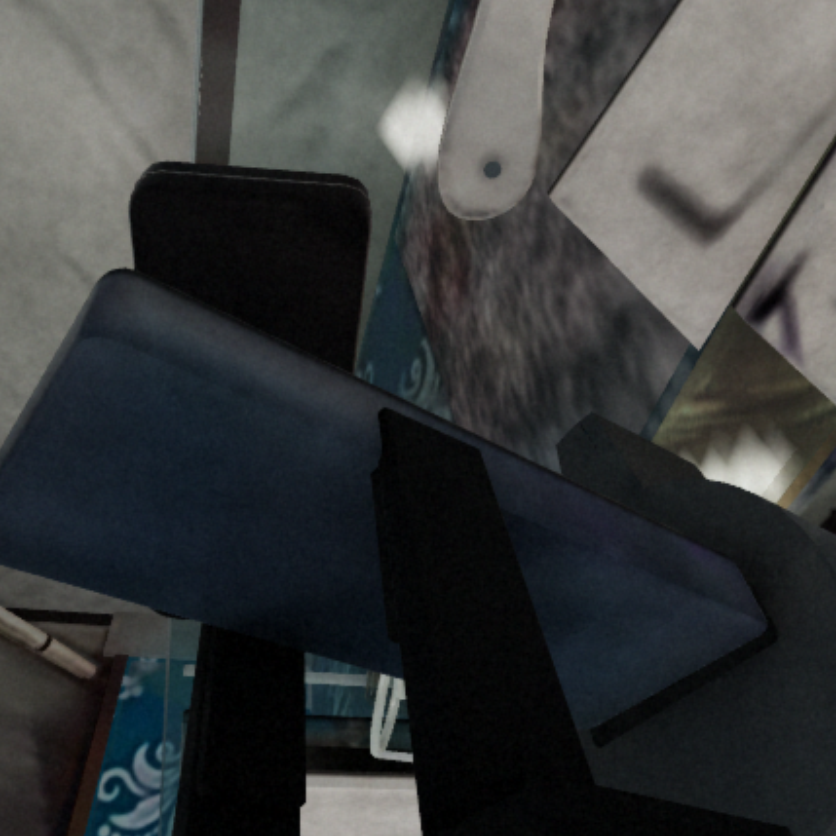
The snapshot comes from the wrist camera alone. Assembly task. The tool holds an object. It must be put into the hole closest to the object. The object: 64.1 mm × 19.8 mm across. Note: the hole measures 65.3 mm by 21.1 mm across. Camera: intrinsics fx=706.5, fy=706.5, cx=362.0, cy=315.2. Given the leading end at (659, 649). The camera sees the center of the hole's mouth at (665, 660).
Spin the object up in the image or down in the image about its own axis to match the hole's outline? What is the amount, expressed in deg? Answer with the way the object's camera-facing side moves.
1 deg up

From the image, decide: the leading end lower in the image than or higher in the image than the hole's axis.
higher

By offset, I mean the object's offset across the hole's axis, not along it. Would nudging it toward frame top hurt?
Yes

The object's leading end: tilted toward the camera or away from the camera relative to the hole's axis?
away

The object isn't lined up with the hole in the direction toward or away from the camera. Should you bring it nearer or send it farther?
Farther

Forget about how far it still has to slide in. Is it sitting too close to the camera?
Yes

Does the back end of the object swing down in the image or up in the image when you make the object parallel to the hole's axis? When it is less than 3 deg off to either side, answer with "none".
none
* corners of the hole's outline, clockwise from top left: (574, 677), (740, 563), (782, 638), (595, 750)
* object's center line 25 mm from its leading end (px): (597, 625)
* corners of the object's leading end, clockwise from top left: (569, 663), (734, 560), (773, 631), (590, 732)
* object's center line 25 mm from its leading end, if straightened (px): (592, 624)
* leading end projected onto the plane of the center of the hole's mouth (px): (672, 653)
